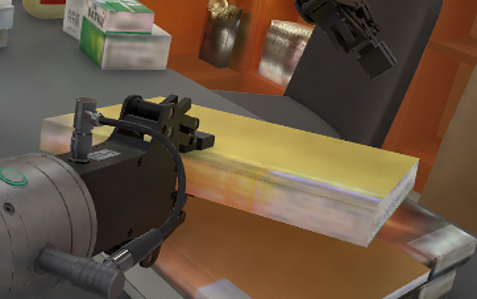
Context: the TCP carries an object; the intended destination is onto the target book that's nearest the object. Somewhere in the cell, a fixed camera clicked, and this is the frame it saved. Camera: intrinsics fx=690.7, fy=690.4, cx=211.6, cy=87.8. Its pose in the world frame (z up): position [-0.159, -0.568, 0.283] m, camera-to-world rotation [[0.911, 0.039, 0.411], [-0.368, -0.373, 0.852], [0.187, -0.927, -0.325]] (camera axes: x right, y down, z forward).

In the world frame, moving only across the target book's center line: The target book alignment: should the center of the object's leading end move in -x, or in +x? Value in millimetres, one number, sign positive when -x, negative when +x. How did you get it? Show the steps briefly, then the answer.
Move right ≈ 3.5 mm, along [0.87, -0.49, 0.00]
Move away from the camera ≈ -14.0 mm, along [0.49, 0.87, 0.00]
x: 3.5 × 0.87 + -14.0 × 0.49 = -3.8 mm
Answer: 3.8
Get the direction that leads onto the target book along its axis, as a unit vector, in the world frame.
[0.00, 0.00, -1.00]
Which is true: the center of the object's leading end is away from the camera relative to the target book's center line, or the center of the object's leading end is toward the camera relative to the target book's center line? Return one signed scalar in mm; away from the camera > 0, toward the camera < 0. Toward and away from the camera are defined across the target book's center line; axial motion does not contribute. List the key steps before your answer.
Leading end at [236, 169], target book at [231, 215]
Gap along the axis ≈ 26.8 mm
Pushed straight on, it lands at [228, 204]
Its miss has a component of 10.1 px away from the camera
Scale that way ≈ 0.72 px/mm
Offset = 10.1 / 0.72 = 14.0 mm
Answer: 14.0
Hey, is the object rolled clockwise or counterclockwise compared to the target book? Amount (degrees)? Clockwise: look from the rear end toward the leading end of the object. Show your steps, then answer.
Across its leading end, its midline runs from [106, 133] to [393, 212]
Matched to the target book, that would run from [137, 129] to [372, 224]
So it's rolled about 19° counterclockwise
Answer: Counterclockwise, 19°
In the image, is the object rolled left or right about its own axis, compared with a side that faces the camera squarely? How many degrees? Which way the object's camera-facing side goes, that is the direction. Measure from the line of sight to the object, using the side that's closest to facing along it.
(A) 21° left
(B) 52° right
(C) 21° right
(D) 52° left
A
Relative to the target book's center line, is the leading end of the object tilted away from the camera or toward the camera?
Toward
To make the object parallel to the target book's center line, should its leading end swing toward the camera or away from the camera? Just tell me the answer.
Away
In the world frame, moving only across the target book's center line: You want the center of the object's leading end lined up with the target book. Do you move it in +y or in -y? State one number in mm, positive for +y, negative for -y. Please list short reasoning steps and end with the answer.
Move right ≈ 3.5 mm, along [0.87, -0.49, 0.00]
Move away from the camera ≈ -14.0 mm, along [0.49, 0.87, 0.00]
y: 3.5 × -0.49 + -14.0 × 0.87 = -13.9 mm
Answer: -13.9
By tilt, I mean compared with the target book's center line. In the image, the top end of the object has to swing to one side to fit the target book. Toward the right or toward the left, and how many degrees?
Toward the right, 3°
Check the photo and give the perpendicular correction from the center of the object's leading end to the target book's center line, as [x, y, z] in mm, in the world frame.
[-3.9, -13.9, 0.0]
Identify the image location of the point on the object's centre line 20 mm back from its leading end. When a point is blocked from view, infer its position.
[241, 140]
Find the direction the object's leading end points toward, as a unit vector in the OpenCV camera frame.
[-0.15, 0.98, 0.16]
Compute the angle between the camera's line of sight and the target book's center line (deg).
61°
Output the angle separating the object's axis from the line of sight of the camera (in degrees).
74°
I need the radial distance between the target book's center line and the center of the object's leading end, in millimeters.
14.5 mm
